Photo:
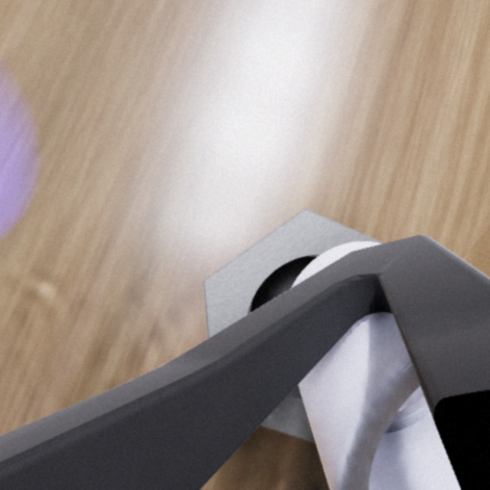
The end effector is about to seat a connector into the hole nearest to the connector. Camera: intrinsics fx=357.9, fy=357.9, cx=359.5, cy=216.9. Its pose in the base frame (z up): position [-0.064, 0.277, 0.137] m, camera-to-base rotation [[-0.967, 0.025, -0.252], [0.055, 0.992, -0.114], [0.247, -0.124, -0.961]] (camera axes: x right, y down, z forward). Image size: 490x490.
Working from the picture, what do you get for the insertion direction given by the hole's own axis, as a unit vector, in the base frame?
[0.00, 0.00, -1.00]
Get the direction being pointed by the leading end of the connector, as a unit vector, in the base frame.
[0.09, -0.29, -0.95]
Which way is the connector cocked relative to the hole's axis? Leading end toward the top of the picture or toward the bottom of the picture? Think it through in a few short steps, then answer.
Leading end at [355, 311]
20 mm back along its center line: [393, 357]
If it were straight, that would be at [382, 325]
The difference has a component of 33.5 px toward the bottom of the picture
At about 5.94 px/mm, that's 33.5 / 5.94 = 5.6 mm
Its tail end leans asin(5.6 / 20) = 16° that way, so its leading end points toward the top of the picture
=> up
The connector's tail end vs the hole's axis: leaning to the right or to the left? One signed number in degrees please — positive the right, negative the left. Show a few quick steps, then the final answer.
Leading end at [355, 311]
20 mm back along its center line: [393, 357]
If it were straight, that would be at [382, 325]
The difference has a component of 11.9 px to the right
At about 5.45 px/mm, that's 11.9 / 5.45 = 2.2 mm
Its tail end leans asin(2.2 / 20) = 6° that way, so its leading end points to the left
=> 6
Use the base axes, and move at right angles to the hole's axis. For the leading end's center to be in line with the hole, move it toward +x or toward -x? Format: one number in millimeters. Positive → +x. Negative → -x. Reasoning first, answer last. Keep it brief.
Move to the right ≈ -6.8 mm, along [-1.00, 0.06, 0.00]
Move toward the bottom of the picture ≈ 4.6 mm, along [0.06, 1.00, 0.00]
x: -6.8 × -1.0 + 4.6 × 0.06 = 7.1 mm
=> 7.1
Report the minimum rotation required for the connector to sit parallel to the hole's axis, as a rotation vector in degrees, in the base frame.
[17, 5, 0]
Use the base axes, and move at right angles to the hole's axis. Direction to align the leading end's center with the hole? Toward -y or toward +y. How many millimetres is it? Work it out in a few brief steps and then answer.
Move to the right ≈ -6.8 mm, along [-1.00, 0.06, 0.00]
Move toward the bottom of the picture ≈ 4.6 mm, along [0.06, 1.00, 0.00]
y: -6.8 × 0.06 + 4.6 × 1.0 = 4.2 mm
=> +y, 4.2 mm
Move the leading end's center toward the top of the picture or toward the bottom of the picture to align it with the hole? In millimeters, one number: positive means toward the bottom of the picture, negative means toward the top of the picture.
4.6
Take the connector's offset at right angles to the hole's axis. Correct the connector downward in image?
Yes
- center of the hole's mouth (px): [318, 325]
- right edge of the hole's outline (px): [385, 322]
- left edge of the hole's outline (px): [245, 328]
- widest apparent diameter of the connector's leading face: 149 px
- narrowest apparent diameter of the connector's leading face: 127 px
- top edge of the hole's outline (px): [319, 254]
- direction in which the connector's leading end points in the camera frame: [-0.34, -0.17, 0.93]
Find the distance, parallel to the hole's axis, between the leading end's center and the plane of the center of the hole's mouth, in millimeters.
Hard to tell from nearly end-on: roughly 5 to 16 mm. A side view would settle it.
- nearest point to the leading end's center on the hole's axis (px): [325, 333]
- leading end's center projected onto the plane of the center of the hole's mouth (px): [345, 305]
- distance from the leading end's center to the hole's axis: 8.2 mm
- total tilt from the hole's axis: 18°
